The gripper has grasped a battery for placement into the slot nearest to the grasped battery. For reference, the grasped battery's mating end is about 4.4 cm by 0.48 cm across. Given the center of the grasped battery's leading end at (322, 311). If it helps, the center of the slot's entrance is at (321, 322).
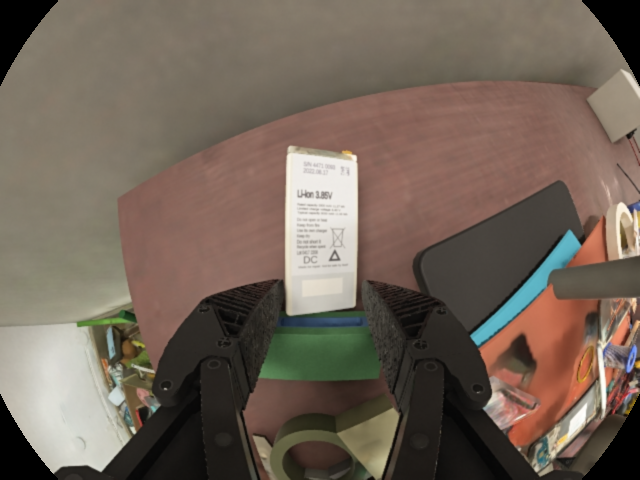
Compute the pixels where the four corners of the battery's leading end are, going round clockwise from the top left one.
(285, 314), (352, 306), (356, 308), (287, 316)
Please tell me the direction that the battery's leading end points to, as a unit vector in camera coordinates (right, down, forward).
[-0.01, 1.00, 0.04]
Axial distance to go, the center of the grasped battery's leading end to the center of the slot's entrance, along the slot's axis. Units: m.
0.0077 m
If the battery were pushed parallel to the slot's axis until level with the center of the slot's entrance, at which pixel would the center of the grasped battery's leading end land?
(322, 322)
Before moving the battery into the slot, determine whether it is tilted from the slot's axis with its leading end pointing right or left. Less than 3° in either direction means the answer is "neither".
neither
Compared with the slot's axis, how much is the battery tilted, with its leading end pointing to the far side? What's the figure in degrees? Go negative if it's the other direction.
-9
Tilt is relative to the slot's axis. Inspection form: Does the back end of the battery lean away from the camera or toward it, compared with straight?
The back end leans 9° away from the camera.
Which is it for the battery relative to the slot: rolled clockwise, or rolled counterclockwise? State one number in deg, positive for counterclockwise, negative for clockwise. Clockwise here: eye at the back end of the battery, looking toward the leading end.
24
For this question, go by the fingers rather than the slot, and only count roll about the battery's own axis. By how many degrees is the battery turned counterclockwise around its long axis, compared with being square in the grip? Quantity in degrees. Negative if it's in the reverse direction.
23
